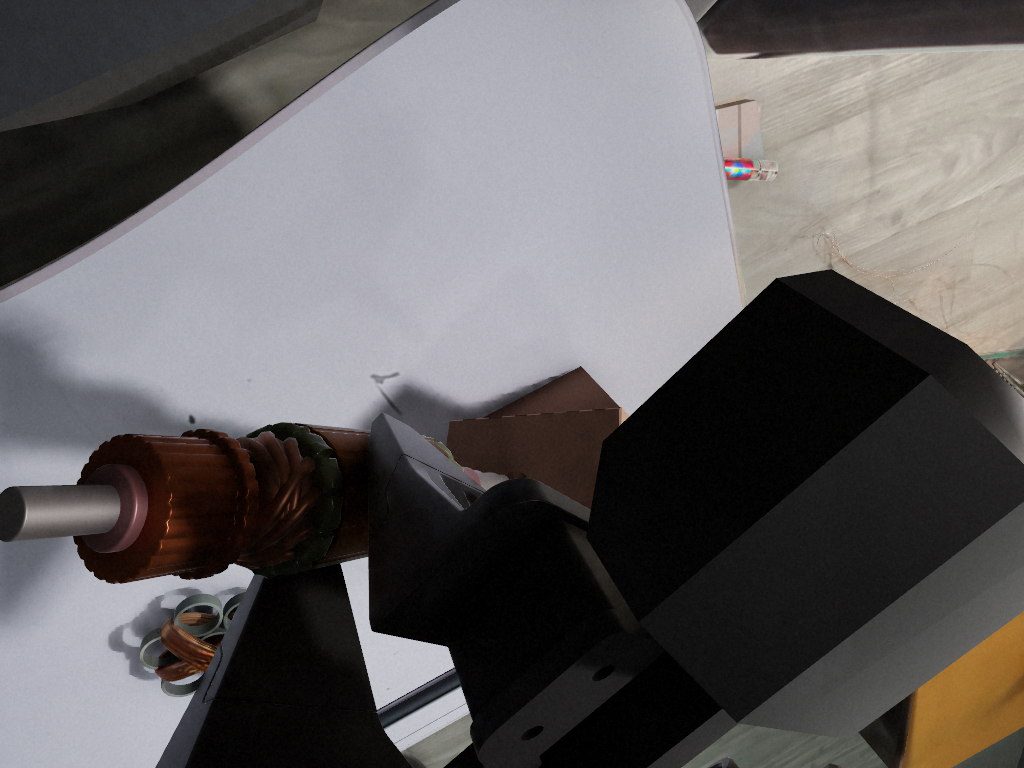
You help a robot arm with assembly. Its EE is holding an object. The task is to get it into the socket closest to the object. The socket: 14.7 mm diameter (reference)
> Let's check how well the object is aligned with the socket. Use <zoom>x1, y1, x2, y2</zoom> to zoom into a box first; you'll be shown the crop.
<zoom>460, 440, 560, 540</zoom>
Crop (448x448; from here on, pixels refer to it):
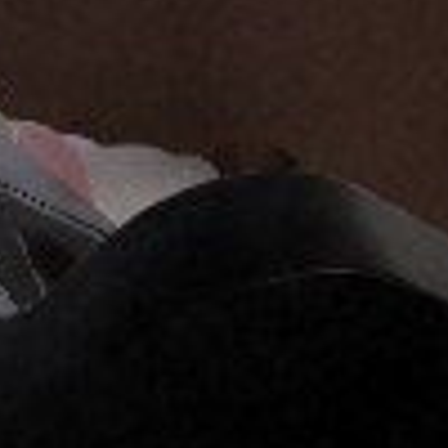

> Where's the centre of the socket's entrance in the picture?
x=239, y=220

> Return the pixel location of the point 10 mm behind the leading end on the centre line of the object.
x=141, y=200

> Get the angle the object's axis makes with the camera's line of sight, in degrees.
24°

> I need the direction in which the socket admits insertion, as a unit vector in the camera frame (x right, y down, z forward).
[0.46, 0.38, 0.81]

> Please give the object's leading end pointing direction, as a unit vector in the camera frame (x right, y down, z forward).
[0.38, 0.13, 0.91]

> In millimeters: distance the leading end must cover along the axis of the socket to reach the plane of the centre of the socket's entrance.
5.4 mm

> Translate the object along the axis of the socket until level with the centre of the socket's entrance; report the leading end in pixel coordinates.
x=216, y=212

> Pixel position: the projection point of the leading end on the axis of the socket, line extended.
x=212, y=206

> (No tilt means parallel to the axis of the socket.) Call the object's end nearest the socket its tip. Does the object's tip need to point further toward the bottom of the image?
Yes

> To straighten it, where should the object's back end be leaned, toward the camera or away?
It should be leaned away from the camera.

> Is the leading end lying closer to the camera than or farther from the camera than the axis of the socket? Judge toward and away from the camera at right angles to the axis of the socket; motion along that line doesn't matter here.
farther

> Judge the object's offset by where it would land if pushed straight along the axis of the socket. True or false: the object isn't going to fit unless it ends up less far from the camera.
True

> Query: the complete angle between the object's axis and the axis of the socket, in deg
16°
